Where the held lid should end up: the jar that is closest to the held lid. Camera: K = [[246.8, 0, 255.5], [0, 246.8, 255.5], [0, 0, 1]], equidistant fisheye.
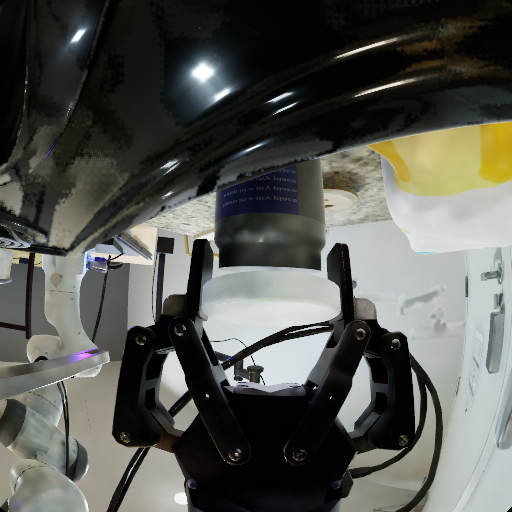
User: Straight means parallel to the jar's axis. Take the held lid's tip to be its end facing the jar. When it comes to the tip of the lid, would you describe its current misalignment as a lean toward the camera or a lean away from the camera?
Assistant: Away
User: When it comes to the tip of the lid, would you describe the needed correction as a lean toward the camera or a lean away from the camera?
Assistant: Toward
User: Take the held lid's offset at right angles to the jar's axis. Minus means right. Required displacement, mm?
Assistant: 1 mm
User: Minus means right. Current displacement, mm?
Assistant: -1 mm
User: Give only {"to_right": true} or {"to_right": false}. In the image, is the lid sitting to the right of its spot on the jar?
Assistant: {"to_right": true}
